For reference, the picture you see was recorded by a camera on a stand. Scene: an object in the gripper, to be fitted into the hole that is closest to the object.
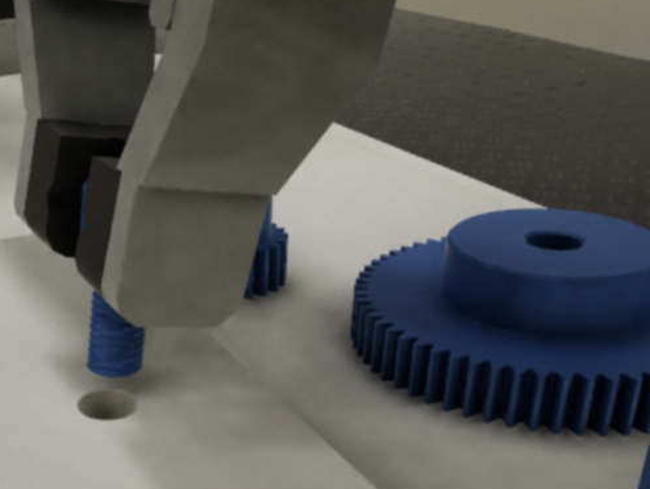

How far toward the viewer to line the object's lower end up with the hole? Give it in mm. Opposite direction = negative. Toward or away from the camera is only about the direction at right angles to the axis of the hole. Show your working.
Leading end at (114, 365), hole at (108, 403)
Gap along the axis ≈ 3.6 mm
Pushed straight in, it lands at (115, 386)
Its miss has a component of 16.5 px away from the viewer
Scale that way ≈ 3.28 px/mm
Offset = 16.5 / 3.28 = 5.0 mm
Final answer: 5.0
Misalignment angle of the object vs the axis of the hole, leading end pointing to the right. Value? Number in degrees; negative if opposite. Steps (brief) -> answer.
Leading end at (114, 365)
10 mm back along its center line: (119, 303)
If it were straight, that would be at (111, 304)
The difference has a component of 7.7 px to the right
At about 6.94 px/mm, that's 7.7 / 6.94 = 1.1 mm
Its upper end leans asin(1.1 / 10) = 6° that way, so its leading end points to the left
Final answer: -6
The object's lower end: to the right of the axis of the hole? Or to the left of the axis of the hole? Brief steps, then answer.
Leading end at (114, 365), hole at (108, 403)
Gap along the axis ≈ 3.6 mm
Pushed straight in, it lands at (115, 386)
Its miss has a component of 7.4 px to the right
Scale that way ≈ 6.74 px/mm
Offset = 7.4 / 6.74 = 1.1 mm
Final answer: Right
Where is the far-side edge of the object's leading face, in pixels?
(113, 353)
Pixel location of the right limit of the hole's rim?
(139, 402)
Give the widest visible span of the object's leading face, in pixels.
55
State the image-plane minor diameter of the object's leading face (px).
24
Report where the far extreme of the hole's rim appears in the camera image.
(107, 389)
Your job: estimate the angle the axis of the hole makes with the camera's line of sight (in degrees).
60
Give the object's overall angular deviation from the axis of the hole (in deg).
6
